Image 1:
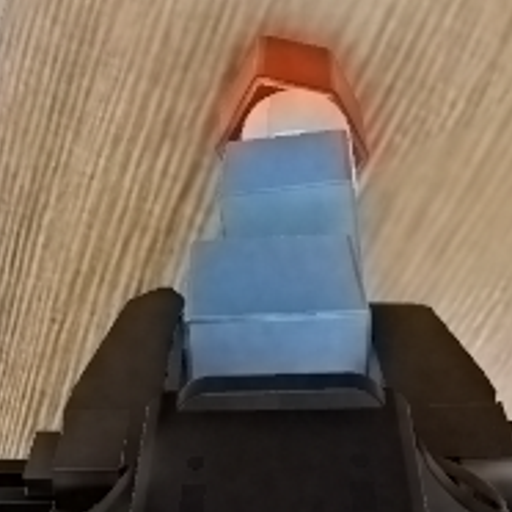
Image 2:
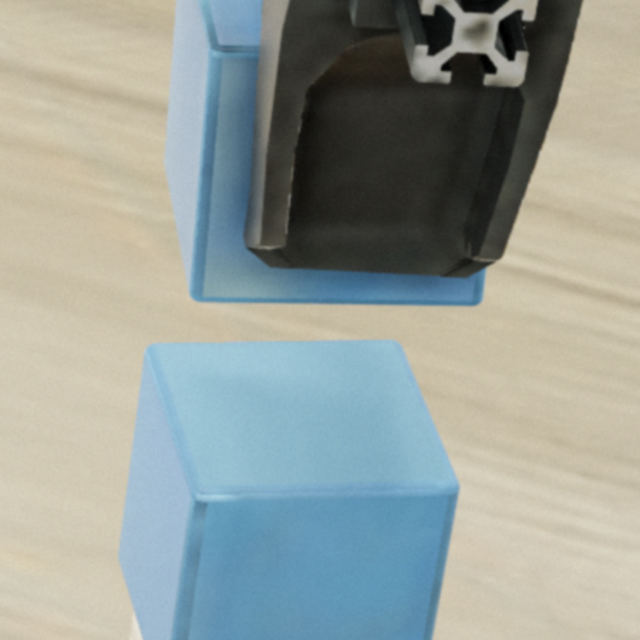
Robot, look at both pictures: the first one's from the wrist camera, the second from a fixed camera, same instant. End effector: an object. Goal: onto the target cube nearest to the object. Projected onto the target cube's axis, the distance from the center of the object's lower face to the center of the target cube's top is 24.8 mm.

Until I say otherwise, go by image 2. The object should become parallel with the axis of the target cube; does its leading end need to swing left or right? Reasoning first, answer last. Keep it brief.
Leading end at [319, 234]
10 mm back along its center line: [327, 150]
If it were straight, that would be at [331, 153]
The difference has a component of 4.7 px left
At about 9.75 px/mm, that's 4.7 / 9.75 = 0.5 mm
Its back end leans asin(0.5 / 10) = 3° that way, so its leading end points right
Answer: left
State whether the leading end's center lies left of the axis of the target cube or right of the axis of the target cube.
left
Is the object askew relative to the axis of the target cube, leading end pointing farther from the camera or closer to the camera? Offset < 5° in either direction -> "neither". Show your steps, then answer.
If it were straight, the object would be seen about 58° from end-on
It's seen about 61° from end-on
Its back end leans 61 - 58 = 3° farther from the camera, so its leading end points closer to the camera
Answer: neither
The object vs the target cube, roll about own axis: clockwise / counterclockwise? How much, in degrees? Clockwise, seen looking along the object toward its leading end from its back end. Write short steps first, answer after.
Across its leading end, its midline runs from [174, 232] to [463, 237]
Matched to the target cube, that would run from [177, 240] to [459, 229]
So it's rolled about 7° clockwise
Answer: clockwise, 7°
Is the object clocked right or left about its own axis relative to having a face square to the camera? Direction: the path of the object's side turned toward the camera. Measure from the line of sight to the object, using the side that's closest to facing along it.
right
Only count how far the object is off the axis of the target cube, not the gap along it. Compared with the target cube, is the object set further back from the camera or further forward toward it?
Further forward
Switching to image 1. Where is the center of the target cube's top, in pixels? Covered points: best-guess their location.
[293, 250]
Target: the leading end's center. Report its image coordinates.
[273, 307]
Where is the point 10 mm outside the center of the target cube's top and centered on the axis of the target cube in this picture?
[293, 274]
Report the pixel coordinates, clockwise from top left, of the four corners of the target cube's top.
[214, 195], [354, 179], [366, 302], [236, 316]
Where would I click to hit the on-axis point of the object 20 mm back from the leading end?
[278, 365]
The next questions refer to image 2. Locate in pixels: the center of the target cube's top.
[301, 411]
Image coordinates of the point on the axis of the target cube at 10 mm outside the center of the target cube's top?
[312, 334]
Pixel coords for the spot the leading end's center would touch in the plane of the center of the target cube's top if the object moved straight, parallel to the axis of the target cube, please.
[289, 430]
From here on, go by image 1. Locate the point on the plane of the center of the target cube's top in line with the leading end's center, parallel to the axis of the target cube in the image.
[276, 244]
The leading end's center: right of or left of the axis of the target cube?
left
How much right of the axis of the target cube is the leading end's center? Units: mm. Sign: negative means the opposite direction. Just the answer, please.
-3.6
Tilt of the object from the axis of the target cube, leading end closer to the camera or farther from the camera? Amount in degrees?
farther, 2°
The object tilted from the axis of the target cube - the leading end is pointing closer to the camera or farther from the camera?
farther
